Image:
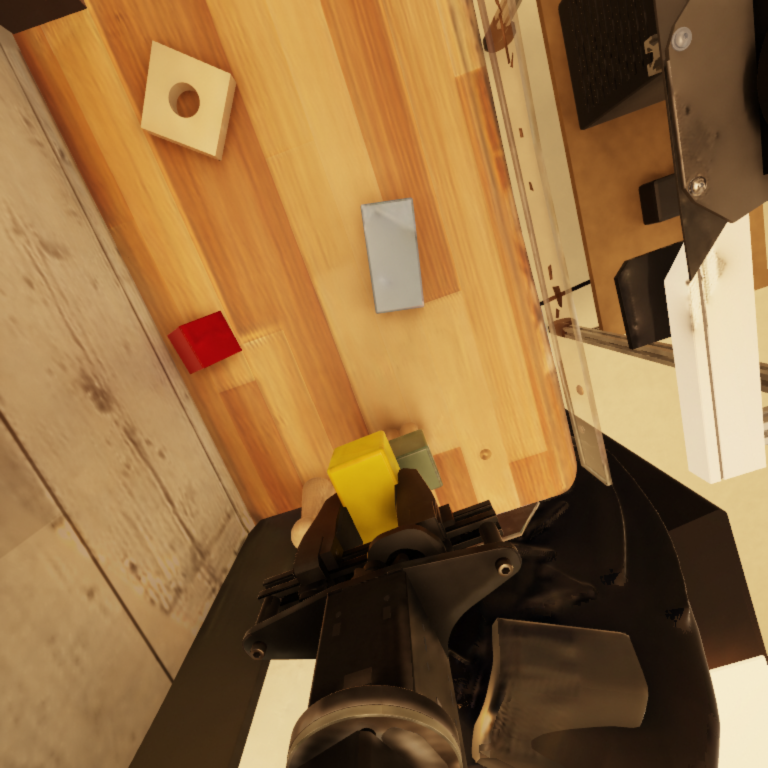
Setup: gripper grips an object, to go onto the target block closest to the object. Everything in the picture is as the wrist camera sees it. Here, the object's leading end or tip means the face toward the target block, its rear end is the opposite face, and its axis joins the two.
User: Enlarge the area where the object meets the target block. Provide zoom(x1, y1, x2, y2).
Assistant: zoom(290, 340, 500, 550)
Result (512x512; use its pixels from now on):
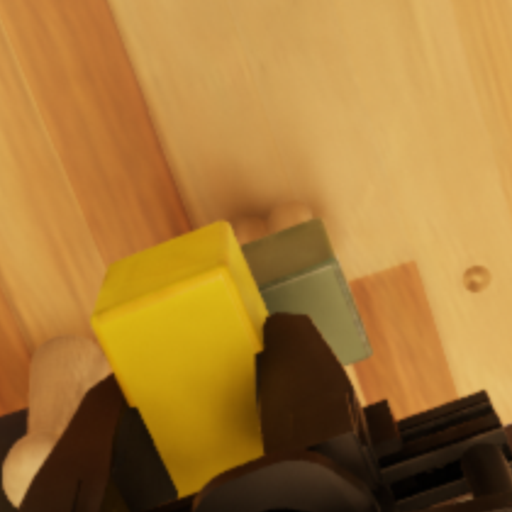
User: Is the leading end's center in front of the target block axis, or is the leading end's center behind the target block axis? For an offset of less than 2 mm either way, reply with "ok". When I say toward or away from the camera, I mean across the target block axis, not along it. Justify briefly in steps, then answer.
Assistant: Leading end at (218, 357), target block at (300, 330)
Gap along the axis ≈ 14.9 mm
Pushed straight on, it lands at (217, 325)
Its miss has a component of 15.2 px toward the viewer
Scale that way ≈ 3.77 px/mm
Offset = 15.2 / 3.77 = 4.0 mm
Final answer: in front
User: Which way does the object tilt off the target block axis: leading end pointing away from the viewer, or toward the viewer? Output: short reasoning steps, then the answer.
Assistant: Leading end at (218, 357)
20 mm back along its center line: (217, 404)
If it were straight, that would be at (220, 408)
The difference has a component of 4.5 px toward the viewer
At about 4.36 px/mm, that's 4.5 / 4.36 = 1.0 mm
Its rear end leans asin(1.0 / 20) = 3° that way, so its leading end points away from the viewer
Final answer: away
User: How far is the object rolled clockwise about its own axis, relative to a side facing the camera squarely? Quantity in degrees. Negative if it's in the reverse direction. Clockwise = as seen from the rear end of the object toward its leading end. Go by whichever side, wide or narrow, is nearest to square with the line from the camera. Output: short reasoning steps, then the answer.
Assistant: Across its leading end, its midline runs from (160, 379) to (278, 334)
Square to the camera, that would run from (154, 355) to (282, 358)
So it's rolled about 24° anticlockwise
Final answer: -24
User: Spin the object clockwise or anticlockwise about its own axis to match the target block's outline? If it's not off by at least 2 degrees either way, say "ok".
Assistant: ok
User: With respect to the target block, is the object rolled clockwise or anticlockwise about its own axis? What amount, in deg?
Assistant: 1 degree anticlockwise
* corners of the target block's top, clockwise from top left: (222, 300), (337, 258), (376, 359), (263, 399)
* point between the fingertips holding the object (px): (214, 382)
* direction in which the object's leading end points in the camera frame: [0.00, -0.21, 0.98]
